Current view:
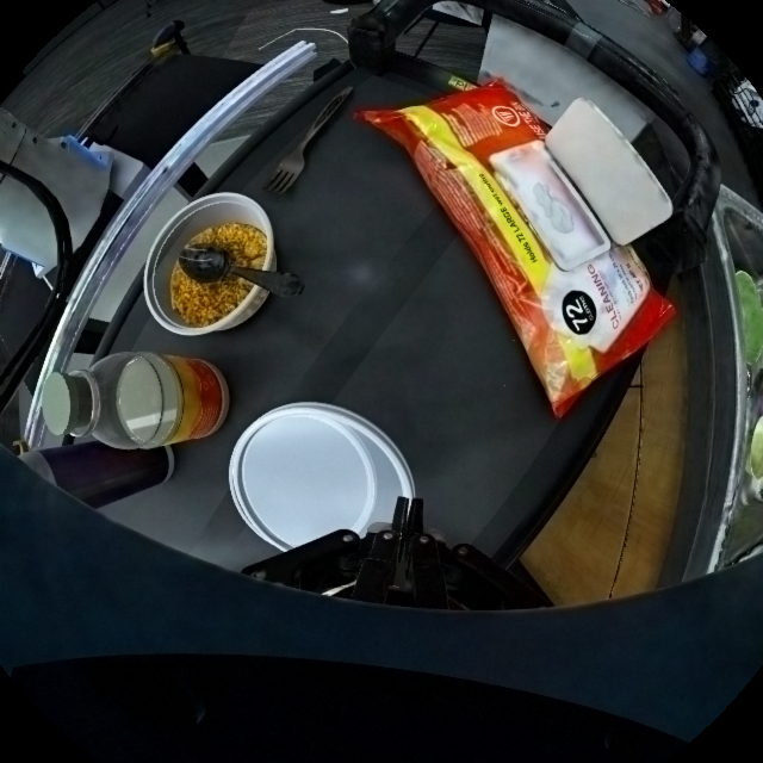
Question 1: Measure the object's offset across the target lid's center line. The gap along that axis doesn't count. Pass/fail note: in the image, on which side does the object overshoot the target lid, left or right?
Right
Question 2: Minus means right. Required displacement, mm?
24.7 mm
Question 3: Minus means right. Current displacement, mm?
-24.7 mm
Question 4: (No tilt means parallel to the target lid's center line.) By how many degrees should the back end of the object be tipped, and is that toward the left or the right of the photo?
7°, toward the right.
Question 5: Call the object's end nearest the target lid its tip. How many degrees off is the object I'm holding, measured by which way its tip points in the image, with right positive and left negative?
7°
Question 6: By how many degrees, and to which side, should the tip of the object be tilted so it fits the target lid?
7° to the left
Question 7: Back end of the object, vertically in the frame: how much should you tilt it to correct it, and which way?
14°, up
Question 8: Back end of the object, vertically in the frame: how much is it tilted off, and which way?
14°, down
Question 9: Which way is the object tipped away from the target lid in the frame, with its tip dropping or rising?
rising
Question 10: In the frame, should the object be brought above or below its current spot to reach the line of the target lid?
Below
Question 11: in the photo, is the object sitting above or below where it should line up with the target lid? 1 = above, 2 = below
1
